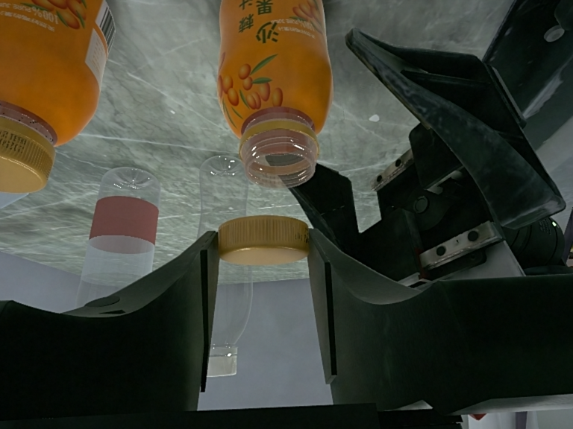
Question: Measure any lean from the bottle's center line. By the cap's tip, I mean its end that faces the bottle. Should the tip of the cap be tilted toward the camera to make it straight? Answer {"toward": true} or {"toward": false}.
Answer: {"toward": false}
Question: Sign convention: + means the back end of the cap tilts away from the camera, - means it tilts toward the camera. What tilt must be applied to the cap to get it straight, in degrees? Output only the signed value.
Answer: -5
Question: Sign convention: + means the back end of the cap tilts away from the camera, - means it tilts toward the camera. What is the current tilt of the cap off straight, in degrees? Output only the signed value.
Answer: +5
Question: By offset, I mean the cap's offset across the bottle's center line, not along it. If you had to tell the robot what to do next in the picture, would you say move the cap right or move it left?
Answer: I'd say move it right.
